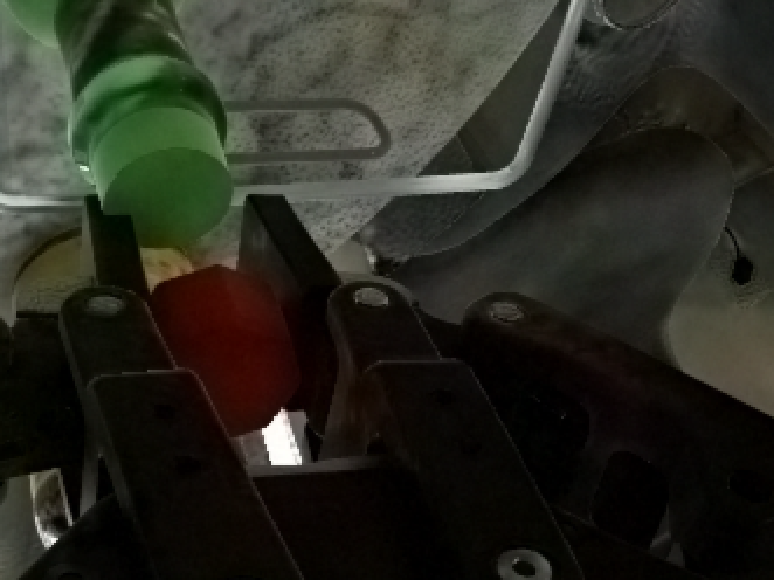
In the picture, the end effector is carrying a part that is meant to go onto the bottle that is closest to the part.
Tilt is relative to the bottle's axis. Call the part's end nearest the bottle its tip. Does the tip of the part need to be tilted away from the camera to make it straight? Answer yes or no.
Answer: no
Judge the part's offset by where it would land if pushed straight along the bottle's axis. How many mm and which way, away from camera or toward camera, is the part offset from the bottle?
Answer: 9.2 mm away from the camera.
